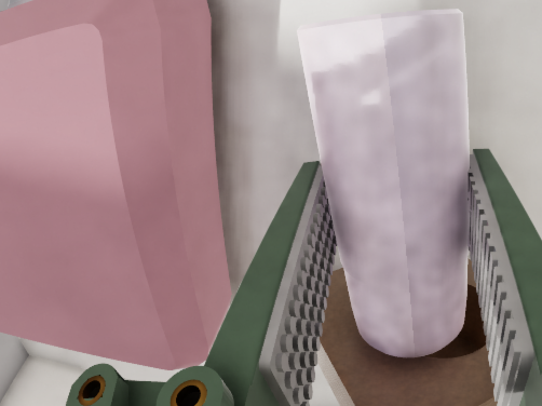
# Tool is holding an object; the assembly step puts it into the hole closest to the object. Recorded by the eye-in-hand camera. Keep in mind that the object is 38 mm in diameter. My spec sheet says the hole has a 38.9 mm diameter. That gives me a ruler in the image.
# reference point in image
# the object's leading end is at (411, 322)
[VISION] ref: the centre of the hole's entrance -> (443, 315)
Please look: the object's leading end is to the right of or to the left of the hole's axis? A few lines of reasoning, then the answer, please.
Leading end at (411, 322), hole at (443, 315)
Gap along the axis ≈ 1.7 mm
Pushed straight in, it lands at (411, 325)
Its miss has a component of 32.6 px left
Scale that way ≈ 2.89 px/mm
Offset = 32.6 / 2.89 = 11.3 mm
Final answer: left
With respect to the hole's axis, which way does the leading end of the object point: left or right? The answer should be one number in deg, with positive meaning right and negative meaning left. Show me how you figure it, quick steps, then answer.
Leading end at (411, 322)
50 mm back along its center line: (398, 185)
If it were straight, that would be at (401, 188)
The difference has a component of 3.5 px left
At about 3.75 px/mm, that's 3.5 / 3.75 = 0.9 mm
Its rear end leans asin(0.9 / 50) = 1° that way, so its leading end points right
Final answer: 1
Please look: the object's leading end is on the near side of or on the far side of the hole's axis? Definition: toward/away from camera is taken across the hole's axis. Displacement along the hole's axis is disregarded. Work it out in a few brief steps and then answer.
Leading end at (411, 322), hole at (443, 315)
Gap along the axis ≈ 1.7 mm
Pushed straight in, it lands at (411, 325)
Its miss has a component of 9.6 px to the near side
Scale that way ≈ 2.04 px/mm
Offset = 9.6 / 2.04 = 4.7 mm
Final answer: near side
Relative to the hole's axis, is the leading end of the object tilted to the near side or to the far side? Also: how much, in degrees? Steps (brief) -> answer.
If it were straight, the object would be seen about 45° from end-on
It's seen about 47° from end-on
Its rear end leans 47 - 45 = 2° to the far side, so its leading end points to the near side
Final answer: 2 deg to the near side
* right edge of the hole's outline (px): (498, 313)
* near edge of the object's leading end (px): (410, 360)
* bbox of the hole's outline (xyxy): [388, 280, 499, 358]
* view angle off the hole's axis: 46 deg
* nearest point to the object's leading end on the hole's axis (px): (443, 312)
